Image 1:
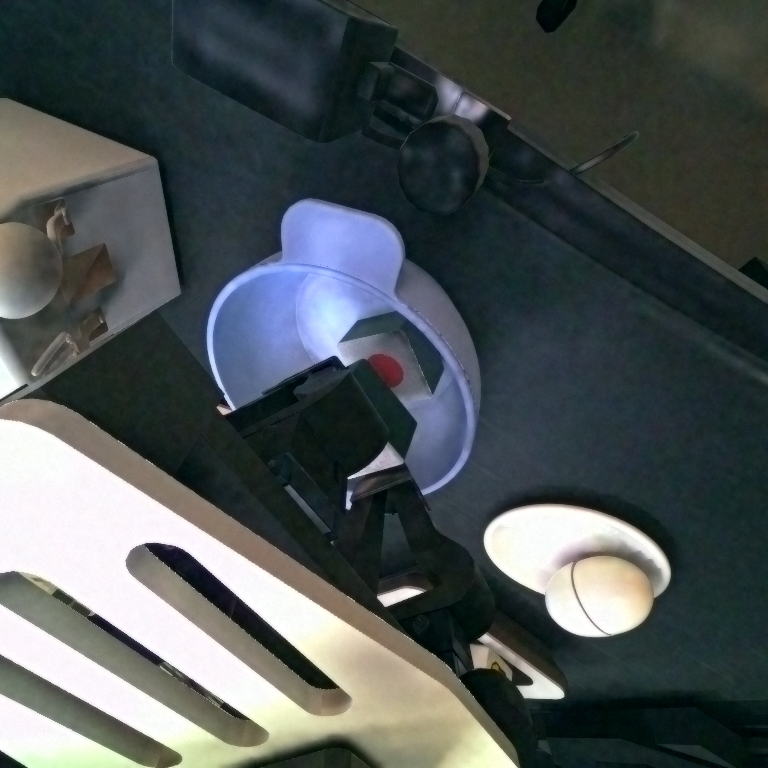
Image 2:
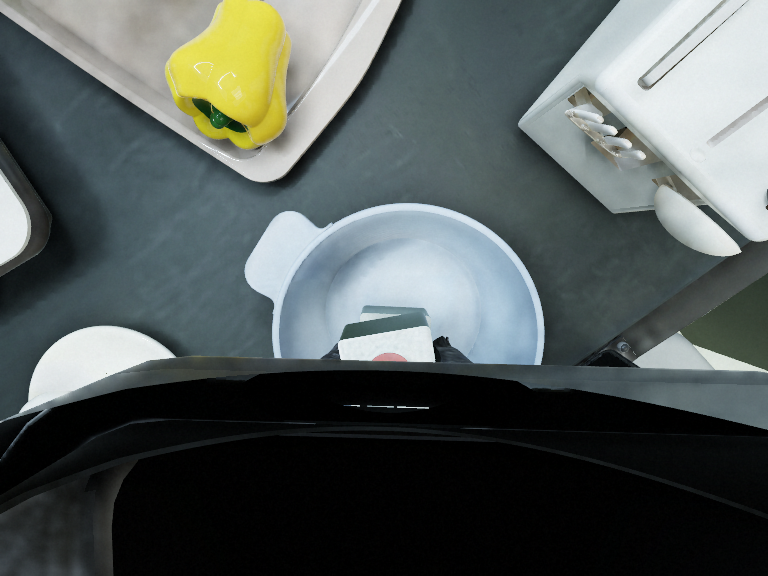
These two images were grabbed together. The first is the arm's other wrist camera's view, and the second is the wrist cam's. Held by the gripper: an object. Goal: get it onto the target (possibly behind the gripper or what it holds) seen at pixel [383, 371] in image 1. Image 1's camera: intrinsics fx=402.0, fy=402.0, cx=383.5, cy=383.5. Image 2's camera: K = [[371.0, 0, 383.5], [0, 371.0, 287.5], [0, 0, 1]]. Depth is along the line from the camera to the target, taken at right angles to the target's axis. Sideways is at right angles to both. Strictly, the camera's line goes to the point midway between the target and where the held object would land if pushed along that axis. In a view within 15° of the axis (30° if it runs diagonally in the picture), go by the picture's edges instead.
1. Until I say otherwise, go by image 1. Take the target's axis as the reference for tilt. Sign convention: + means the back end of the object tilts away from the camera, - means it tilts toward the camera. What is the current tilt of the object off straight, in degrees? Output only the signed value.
-3
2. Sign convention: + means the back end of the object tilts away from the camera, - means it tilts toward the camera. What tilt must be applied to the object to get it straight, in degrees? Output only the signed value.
+3
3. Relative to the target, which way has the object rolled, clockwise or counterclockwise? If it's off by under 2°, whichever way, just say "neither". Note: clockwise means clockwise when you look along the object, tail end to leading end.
counterclockwise
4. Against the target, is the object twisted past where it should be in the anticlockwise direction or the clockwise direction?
anticlockwise
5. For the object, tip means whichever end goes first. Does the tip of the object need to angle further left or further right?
Further right
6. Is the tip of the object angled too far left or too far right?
Too far left
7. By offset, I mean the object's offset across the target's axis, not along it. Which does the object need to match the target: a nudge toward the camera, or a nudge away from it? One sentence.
It needs a nudge toward the camera.
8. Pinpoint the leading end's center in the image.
(361, 405)
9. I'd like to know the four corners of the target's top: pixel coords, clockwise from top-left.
(334, 344), (402, 329), (433, 399), (368, 406)
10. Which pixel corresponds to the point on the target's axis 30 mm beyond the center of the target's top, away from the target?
(356, 415)
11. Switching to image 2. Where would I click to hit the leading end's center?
(390, 353)
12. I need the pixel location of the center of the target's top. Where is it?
(394, 348)
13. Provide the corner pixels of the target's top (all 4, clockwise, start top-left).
(359, 312), (431, 315), (427, 383), (357, 380)
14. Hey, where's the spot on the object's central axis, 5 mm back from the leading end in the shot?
(390, 358)
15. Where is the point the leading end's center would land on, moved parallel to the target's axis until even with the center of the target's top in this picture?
(389, 341)
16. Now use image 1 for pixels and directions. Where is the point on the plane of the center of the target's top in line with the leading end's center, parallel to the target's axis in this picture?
(379, 377)
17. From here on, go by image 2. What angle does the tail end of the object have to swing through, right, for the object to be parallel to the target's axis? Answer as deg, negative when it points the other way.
1
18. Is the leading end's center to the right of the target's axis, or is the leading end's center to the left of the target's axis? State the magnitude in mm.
left, 2 mm
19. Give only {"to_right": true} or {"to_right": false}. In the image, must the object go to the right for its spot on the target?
{"to_right": true}
